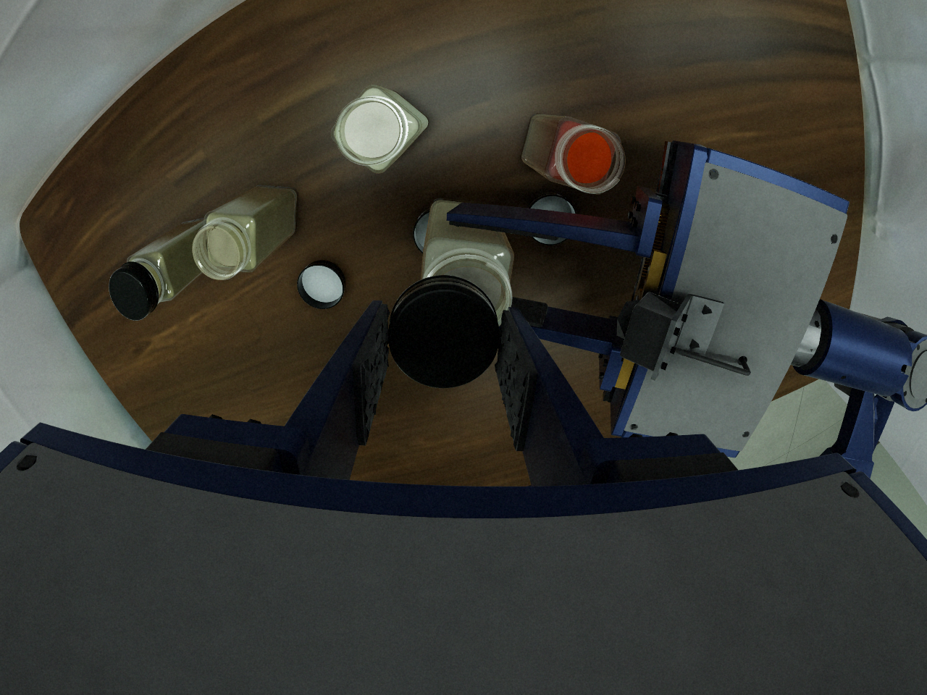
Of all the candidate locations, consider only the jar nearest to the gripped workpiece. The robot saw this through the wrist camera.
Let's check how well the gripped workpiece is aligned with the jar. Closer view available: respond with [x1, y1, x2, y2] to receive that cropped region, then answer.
[310, 200, 530, 420]
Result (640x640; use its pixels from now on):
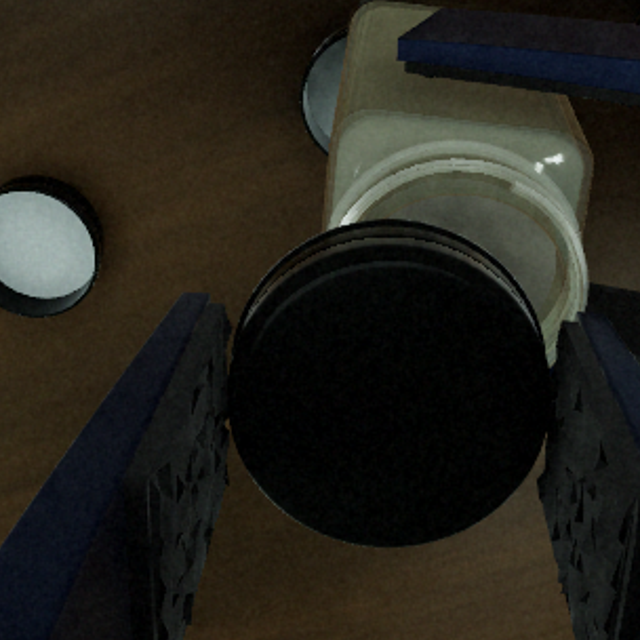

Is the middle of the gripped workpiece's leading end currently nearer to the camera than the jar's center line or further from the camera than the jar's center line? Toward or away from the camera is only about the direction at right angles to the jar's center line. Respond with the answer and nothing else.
further

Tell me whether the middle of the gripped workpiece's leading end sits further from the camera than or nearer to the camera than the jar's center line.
further
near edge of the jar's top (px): x=453, y=181

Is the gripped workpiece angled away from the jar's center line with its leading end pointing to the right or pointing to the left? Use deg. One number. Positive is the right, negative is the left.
-1
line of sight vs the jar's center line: 27°
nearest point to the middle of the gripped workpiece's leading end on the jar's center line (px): x=462, y=346
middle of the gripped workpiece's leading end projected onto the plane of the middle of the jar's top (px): x=388, y=325
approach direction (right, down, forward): [-0.04, -0.55, 0.83]

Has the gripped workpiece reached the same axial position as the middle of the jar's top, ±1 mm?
no
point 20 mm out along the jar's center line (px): x=465, y=375
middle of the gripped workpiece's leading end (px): x=388, y=371
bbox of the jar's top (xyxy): [329, 182, 584, 409]
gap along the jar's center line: 12.8 mm
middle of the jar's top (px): x=457, y=301
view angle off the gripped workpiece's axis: 20°
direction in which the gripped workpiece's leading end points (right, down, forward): [-0.05, -0.39, 0.92]
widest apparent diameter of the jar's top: 255 px
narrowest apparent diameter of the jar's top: 224 px

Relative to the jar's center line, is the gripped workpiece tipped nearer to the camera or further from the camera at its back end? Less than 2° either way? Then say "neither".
nearer

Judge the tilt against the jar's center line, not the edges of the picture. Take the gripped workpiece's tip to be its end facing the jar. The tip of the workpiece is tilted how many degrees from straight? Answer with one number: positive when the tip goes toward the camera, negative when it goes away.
-10°
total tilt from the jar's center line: 10°
